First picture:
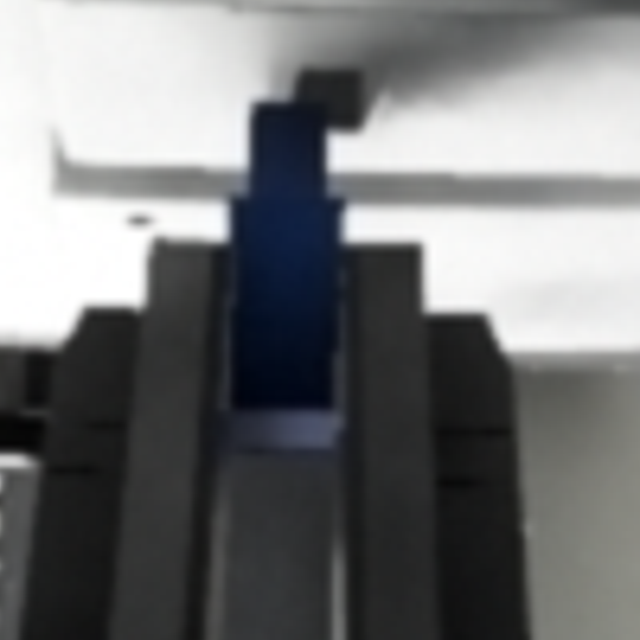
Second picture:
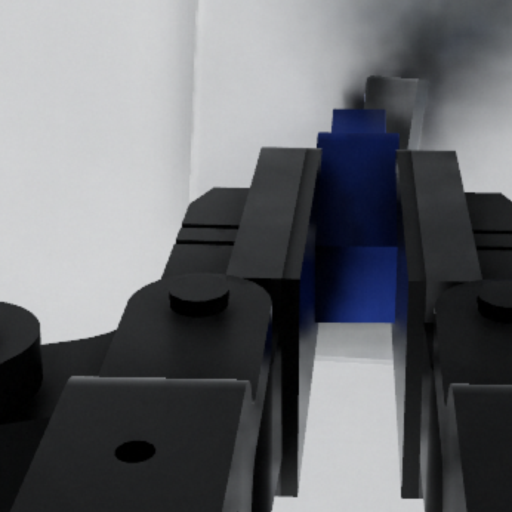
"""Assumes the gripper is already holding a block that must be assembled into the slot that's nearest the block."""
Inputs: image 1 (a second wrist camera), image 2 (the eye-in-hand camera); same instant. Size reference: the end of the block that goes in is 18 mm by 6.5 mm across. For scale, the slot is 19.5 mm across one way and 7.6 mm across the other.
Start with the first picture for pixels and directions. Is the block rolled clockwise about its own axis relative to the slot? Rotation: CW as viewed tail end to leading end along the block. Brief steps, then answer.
Across its leading end, its midline runs from (253,152) to (326,153)
Matched to the slot, that would run from (253,150) to (326,155)
So it's rolled about 5° anticlockwise
Final answer: No
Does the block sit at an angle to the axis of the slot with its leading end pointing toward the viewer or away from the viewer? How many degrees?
14° away
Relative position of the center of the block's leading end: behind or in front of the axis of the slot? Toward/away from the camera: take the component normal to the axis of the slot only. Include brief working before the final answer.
The first picture: leading end at (290,152), slot at (334,103)
The second picture: leading end at (358,174), slot at (389,140)
Let g be the gap along the axis, d the offset away from the first picture's camera, and s the offset to the right in the first picture
s ≈ -3.9 mm
In the first picture it looks 4.4 mm out along the axis: 0.96 g + 0.28 d = 4.4
In the second picture it looks 4.2 mm out along the axis: 0.63 g + 0.77 d + 0.03 s = 4.2
Solving: g = 3.9 mm, d = 2.4 mm
Final answer: Behind
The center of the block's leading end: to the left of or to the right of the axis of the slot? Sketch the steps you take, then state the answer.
Leading end at (290,152), slot at (334,103)
Gap along the axis ≈ 3.9 mm
Pushed straight in, it lands at (290,110)
Its miss has a component of 43.7 px to the left
Scale that way ≈ 11.31 px/mm
Offset = 43.7 / 11.31 = 3.9 mm
Final answer: Left
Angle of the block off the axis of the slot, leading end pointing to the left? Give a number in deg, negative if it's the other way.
-1
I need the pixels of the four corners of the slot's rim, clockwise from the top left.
(300,68), (392,71), (363,133), (282,131)
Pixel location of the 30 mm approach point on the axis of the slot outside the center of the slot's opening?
(333,445)
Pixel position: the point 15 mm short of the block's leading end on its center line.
(285,308)
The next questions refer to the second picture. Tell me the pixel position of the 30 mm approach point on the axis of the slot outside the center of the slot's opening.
(394,315)
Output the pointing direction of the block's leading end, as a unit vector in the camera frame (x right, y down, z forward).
[-0.01, -0.36, 0.93]
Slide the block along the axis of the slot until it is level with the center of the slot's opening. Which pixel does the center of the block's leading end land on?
(358,154)
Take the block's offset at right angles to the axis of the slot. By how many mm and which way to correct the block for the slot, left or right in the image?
3.9 mm right
